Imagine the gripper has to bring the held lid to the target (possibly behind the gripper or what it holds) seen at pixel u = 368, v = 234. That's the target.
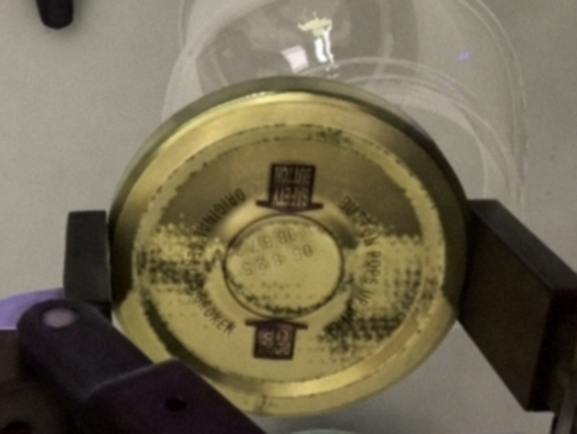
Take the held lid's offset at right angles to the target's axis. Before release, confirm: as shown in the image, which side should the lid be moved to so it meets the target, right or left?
Right
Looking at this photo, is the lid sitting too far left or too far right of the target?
It's sitting too far left.
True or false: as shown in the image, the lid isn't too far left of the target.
False
